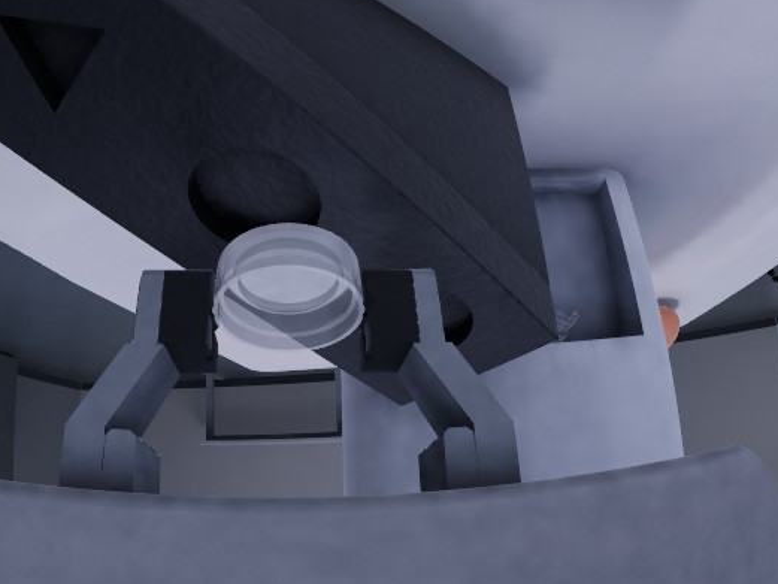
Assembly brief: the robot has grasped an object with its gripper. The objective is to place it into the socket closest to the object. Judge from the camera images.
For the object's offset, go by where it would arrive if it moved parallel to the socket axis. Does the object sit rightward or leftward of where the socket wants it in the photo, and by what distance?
Rightward, 12 mm
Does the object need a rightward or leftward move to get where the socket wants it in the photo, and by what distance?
Leftward, 12 mm
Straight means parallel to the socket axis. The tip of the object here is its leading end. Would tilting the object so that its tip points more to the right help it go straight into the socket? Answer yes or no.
yes
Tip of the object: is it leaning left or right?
Left.
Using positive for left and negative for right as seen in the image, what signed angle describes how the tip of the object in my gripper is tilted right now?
10°
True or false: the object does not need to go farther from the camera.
True
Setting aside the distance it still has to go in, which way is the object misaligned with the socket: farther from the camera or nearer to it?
Farther
